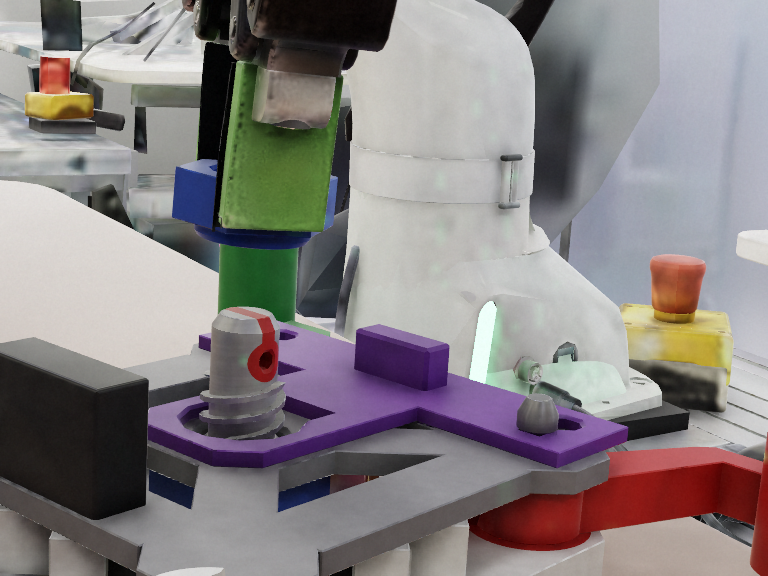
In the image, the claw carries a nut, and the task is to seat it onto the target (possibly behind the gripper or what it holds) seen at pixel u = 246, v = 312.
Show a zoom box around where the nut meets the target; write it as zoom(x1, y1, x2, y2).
zoom(130, 170, 330, 370)
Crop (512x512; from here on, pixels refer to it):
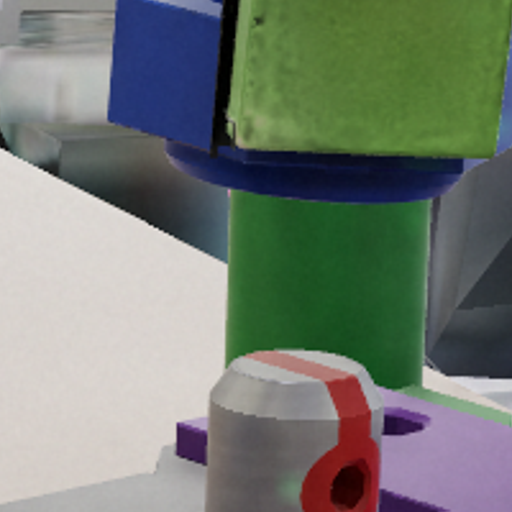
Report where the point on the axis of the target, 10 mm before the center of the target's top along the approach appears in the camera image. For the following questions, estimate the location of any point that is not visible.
(301, 258)
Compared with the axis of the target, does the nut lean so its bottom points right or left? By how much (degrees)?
Left, 2.7°
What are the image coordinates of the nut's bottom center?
(312, 174)
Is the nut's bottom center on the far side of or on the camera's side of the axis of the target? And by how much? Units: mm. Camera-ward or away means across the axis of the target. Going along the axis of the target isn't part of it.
Far side, 9.2 mm
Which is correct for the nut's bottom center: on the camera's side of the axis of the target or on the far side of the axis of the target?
Far side
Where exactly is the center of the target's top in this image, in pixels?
(297, 365)
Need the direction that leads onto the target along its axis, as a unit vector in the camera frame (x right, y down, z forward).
[-0.06, 0.97, 0.23]
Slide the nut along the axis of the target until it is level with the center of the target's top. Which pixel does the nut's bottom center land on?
(306, 341)
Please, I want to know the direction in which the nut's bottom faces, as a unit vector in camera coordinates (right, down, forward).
[-0.11, 0.97, 0.21]
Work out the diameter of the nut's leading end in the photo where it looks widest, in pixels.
303 px
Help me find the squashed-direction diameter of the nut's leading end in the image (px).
57 px
